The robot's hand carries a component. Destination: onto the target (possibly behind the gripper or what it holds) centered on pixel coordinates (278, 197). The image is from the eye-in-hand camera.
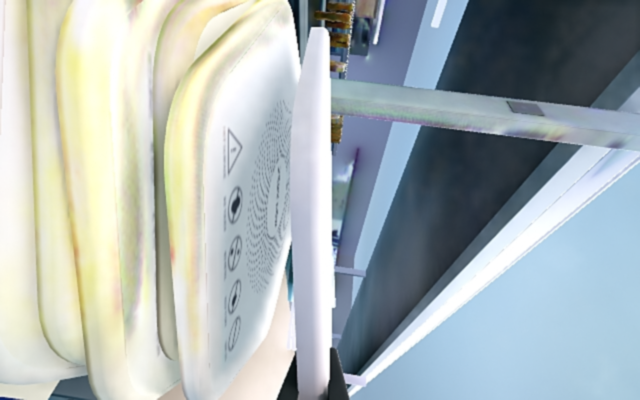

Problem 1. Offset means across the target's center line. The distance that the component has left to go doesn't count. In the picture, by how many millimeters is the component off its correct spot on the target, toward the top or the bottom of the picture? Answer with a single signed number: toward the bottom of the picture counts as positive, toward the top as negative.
+20.0 mm

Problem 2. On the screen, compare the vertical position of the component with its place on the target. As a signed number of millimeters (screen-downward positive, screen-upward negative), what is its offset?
+20.0 mm

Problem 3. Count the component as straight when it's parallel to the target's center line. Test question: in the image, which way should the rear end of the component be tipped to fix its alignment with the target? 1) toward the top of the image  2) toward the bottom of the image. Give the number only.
2

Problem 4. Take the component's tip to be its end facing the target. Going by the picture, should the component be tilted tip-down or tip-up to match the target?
tip-up

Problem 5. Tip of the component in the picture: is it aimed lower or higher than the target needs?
lower
